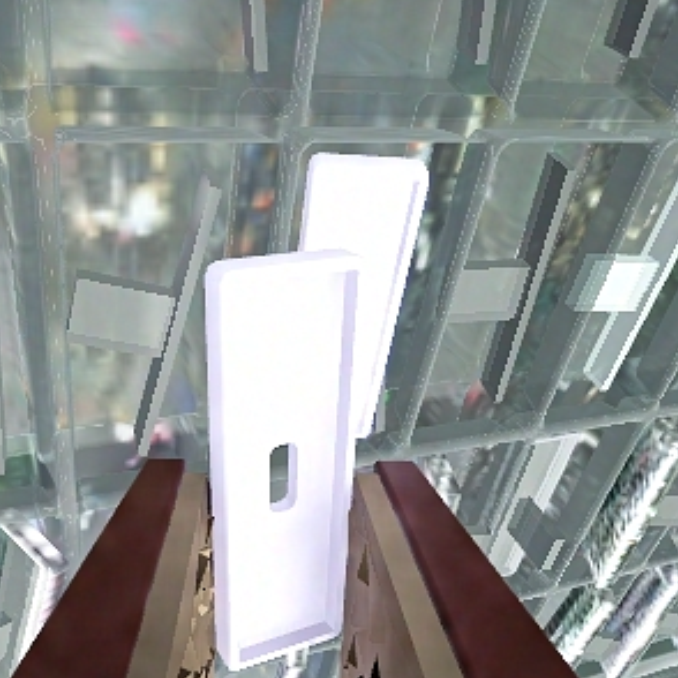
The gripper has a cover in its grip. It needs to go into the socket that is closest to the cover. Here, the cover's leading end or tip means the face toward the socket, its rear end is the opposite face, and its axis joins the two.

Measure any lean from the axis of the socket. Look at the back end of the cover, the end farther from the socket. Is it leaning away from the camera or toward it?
Toward it

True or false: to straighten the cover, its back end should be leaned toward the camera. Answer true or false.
false

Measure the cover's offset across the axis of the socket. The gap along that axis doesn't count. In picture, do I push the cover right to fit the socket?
No

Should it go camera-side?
No.

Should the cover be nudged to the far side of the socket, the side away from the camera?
Yes

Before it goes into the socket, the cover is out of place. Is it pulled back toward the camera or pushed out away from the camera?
Pulled back

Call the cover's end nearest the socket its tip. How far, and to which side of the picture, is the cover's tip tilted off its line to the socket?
10° to the left

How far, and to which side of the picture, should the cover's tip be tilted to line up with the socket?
10° to the right

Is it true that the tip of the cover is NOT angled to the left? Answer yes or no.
no
